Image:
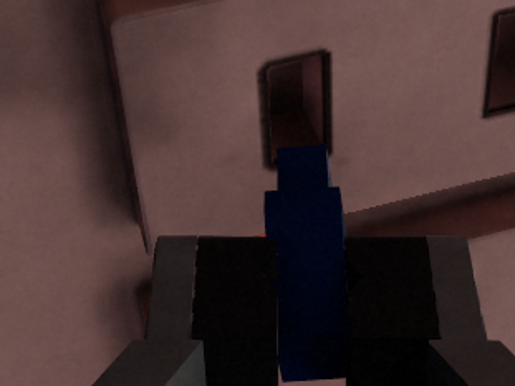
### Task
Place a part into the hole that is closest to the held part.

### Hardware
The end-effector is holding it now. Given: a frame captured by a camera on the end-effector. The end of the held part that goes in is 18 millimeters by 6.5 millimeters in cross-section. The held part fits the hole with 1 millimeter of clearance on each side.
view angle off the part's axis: 48 degrees
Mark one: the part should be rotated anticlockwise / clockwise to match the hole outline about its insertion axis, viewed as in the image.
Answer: clockwise
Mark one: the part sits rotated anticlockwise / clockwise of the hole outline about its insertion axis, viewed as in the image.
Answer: anticlockwise
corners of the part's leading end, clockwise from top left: (277, 148), (326, 143), (340, 233), (294, 237)
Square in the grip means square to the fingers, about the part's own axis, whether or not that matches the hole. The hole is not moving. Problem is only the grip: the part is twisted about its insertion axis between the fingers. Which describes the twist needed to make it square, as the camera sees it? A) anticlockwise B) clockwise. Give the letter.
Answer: B
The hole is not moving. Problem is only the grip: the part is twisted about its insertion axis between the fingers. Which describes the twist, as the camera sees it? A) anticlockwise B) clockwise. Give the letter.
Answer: A
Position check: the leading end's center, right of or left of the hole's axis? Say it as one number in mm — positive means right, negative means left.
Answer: -3
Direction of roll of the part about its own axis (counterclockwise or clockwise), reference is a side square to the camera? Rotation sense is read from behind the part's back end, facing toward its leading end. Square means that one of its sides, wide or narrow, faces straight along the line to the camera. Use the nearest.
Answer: counterclockwise
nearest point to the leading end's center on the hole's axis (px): (338, 201)
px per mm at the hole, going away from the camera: 4.7
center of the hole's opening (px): (297, 112)
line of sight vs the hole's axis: 46 degrees
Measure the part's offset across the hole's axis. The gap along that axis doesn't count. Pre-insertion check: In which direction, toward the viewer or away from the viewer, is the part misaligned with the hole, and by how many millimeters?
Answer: Toward the viewer, 4 mm
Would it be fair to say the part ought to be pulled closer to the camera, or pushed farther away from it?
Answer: pushed
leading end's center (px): (309, 192)
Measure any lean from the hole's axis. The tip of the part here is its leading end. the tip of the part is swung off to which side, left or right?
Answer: right
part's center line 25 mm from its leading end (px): (315, 351)
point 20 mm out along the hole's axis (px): (342, 208)
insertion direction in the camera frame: [-0.26, -0.62, 0.74]
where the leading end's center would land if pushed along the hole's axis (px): (270, 102)
